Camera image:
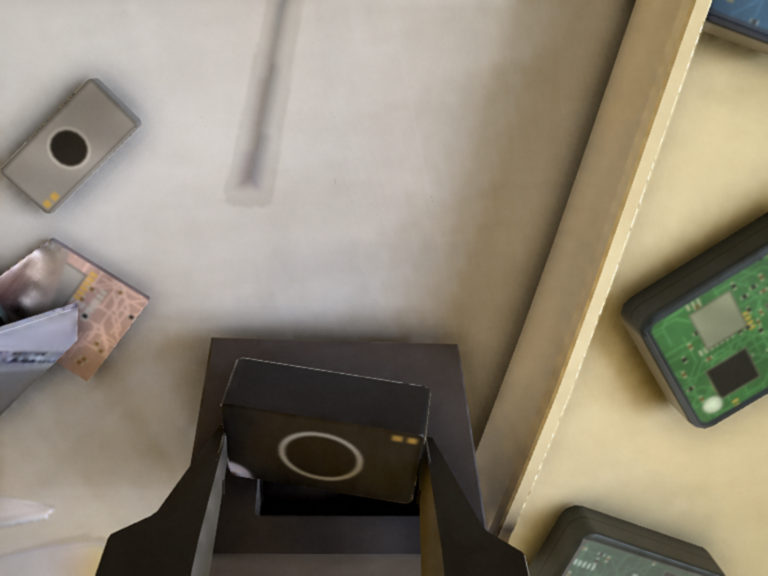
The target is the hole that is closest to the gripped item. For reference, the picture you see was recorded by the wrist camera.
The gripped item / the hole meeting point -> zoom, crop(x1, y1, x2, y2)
crop(130, 196, 510, 576)
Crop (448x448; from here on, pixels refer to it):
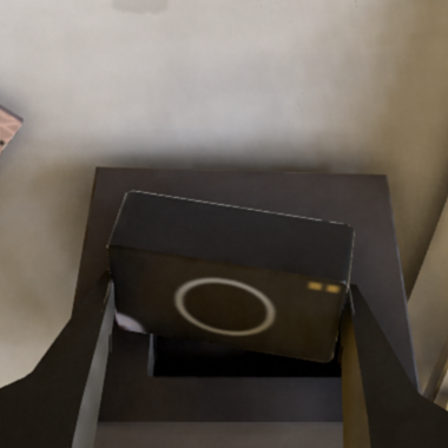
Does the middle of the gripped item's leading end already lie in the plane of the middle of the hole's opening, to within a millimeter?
no
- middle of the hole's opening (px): [256, 346]
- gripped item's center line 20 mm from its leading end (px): [232, 248]
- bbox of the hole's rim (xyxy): [146, 316, 363, 377]
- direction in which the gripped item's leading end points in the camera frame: [-0.08, 0.70, 0.71]
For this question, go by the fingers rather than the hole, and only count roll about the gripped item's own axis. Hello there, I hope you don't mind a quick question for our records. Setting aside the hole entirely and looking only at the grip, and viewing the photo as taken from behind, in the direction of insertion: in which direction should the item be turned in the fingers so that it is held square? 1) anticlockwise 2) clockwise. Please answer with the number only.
1
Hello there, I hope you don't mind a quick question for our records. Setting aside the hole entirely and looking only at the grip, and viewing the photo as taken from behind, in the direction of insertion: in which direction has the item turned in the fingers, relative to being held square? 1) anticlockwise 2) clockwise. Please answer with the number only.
2
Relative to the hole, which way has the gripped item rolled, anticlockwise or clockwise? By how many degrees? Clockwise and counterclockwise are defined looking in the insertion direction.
clockwise, 10 deg
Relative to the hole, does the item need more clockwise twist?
No.
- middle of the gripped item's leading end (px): [229, 318]
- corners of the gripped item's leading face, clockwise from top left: [133, 275], [338, 308], [331, 365], [115, 329]
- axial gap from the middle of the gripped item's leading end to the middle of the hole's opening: 0.77 cm
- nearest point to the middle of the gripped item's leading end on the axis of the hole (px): [258, 322]
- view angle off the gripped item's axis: 31 deg
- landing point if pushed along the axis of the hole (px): [227, 343]
